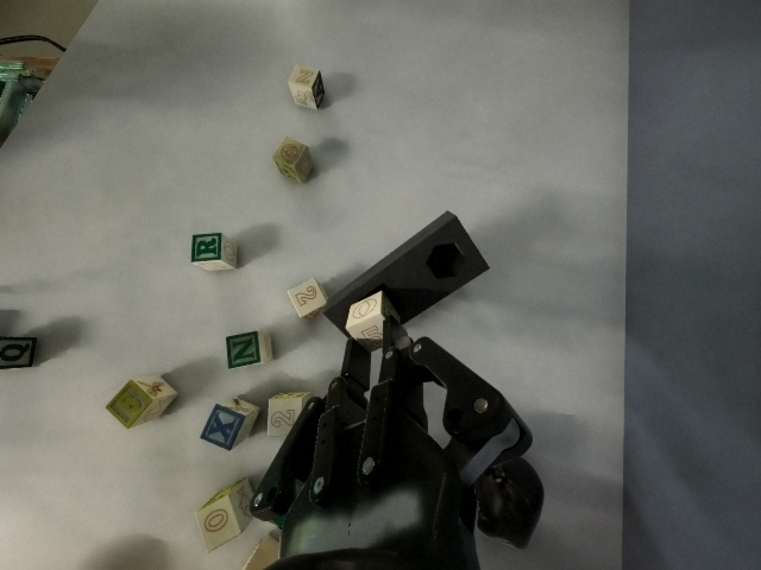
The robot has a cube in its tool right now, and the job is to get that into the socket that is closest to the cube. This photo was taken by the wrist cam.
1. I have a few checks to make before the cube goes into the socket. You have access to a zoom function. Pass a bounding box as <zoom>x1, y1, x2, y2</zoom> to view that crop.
<zoom>320, 230, 440, 350</zoom>
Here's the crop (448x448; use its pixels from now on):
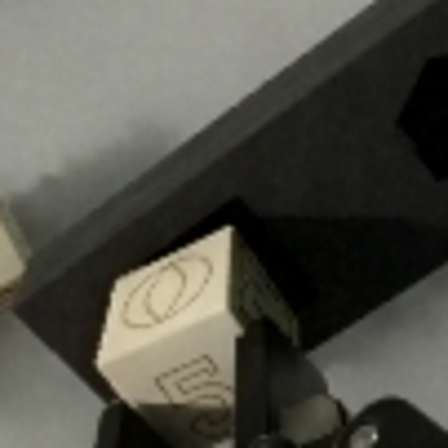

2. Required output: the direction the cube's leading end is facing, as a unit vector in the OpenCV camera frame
[0.04, -0.49, 0.87]

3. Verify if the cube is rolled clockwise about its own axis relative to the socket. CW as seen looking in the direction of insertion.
yes

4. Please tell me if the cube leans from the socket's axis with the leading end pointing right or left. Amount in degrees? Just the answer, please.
right, 3°

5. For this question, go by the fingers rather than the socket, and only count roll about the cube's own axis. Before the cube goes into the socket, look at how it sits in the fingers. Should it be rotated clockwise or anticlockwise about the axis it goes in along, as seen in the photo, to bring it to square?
It should be rotated anticlockwise.

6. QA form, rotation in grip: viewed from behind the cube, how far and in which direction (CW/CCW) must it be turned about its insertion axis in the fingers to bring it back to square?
7° CCW

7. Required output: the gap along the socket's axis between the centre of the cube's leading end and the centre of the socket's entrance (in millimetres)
3.1 mm

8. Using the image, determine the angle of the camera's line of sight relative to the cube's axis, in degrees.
35°

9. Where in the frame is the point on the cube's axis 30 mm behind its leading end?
[199, 388]

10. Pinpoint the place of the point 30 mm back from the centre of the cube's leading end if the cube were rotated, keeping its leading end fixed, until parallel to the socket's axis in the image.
[206, 378]

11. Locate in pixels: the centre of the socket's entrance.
[223, 286]

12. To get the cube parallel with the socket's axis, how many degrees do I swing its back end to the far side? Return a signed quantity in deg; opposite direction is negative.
-5

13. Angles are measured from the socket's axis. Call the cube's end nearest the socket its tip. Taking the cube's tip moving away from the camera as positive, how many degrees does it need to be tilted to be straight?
5°

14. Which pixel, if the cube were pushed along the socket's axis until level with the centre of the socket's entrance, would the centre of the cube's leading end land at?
[207, 294]

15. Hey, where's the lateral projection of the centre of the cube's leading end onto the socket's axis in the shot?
[223, 292]

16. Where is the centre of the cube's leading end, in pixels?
[207, 300]

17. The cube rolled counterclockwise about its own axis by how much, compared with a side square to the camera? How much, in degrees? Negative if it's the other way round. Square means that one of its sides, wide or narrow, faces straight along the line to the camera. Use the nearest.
35
